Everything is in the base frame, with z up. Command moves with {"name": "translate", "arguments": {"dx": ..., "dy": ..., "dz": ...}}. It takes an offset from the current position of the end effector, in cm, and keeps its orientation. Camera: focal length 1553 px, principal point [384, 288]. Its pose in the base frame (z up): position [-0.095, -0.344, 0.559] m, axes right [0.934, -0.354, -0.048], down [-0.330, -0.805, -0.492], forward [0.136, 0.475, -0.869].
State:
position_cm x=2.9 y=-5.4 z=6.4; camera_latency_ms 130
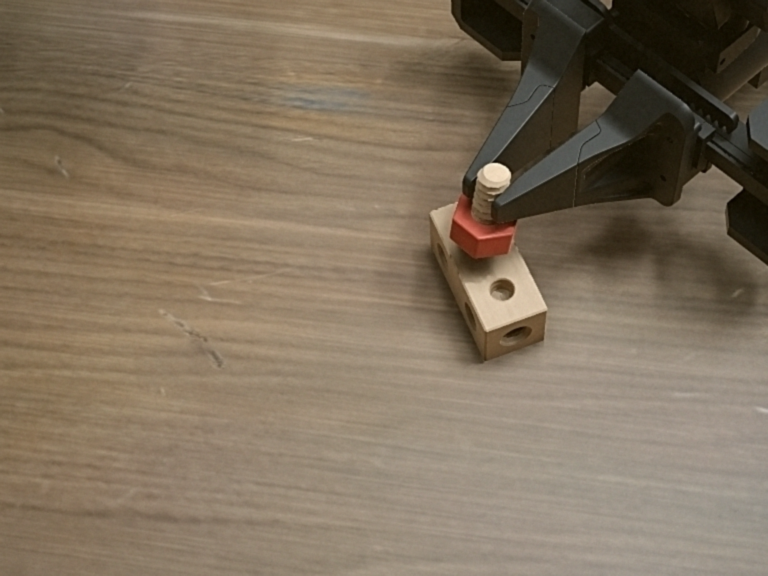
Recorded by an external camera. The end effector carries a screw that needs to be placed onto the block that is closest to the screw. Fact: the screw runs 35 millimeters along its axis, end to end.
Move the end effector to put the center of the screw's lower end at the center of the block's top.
{"name": "translate", "arguments": {"dx": 0.0, "dy": -0.4, "dz": -1.3}}
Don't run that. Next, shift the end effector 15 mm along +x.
{"name": "translate", "arguments": {"dx": 1.5, "dy": 0.0, "dz": 0.0}}
